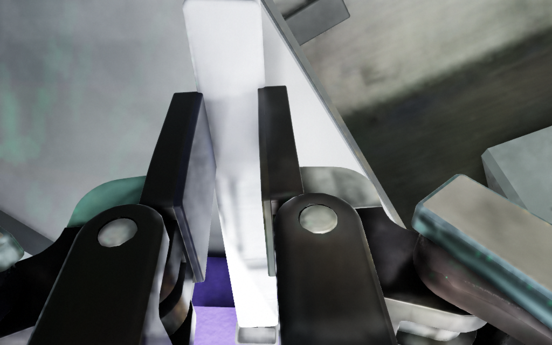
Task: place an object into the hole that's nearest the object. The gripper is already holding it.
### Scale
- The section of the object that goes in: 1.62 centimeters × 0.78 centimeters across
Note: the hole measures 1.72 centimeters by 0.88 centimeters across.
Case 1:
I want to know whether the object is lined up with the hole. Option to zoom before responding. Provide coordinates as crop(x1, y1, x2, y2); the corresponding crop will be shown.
crop(190, 185, 350, 345)
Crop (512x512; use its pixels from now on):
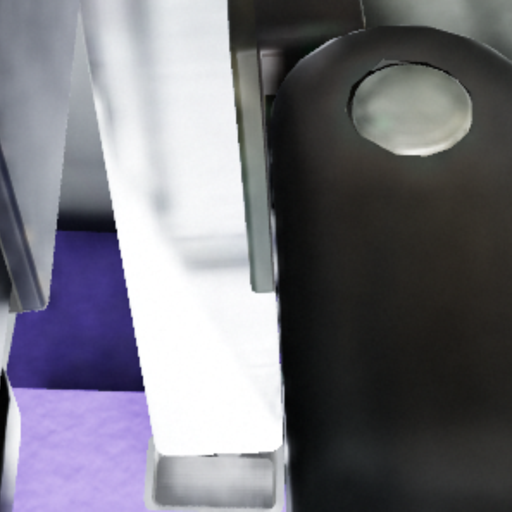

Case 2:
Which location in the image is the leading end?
(221, 429)

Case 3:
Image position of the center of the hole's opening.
(215, 473)

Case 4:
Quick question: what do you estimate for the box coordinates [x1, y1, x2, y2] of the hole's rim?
[151, 438, 277, 509]

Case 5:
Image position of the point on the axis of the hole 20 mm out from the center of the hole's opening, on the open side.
(216, 441)

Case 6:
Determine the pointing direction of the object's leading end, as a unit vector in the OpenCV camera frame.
[0.03, 0.78, 0.63]

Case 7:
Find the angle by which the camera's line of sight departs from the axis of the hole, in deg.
11°

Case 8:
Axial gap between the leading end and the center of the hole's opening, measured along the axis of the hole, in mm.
Unclear when looking along the axis: about 3 to 22 mm. A look from the side would help.

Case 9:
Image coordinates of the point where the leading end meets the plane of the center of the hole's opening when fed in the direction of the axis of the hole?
(219, 457)

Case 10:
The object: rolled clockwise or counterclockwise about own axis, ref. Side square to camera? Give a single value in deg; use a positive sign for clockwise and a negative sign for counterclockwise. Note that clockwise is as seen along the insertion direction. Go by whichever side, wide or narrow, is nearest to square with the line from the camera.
4

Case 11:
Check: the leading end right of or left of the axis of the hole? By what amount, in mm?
right, 0.6 mm

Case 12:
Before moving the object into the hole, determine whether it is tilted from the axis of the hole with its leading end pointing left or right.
right

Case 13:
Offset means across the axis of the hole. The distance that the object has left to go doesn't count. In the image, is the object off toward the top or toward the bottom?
Top

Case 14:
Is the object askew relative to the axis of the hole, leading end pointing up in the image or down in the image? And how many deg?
down, 17°

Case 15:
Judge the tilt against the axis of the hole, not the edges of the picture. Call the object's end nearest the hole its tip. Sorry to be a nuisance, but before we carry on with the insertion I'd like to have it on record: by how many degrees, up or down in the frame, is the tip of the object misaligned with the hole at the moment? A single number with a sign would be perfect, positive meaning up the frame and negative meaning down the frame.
-17°

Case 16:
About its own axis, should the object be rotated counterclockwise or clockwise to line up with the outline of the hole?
clockwise
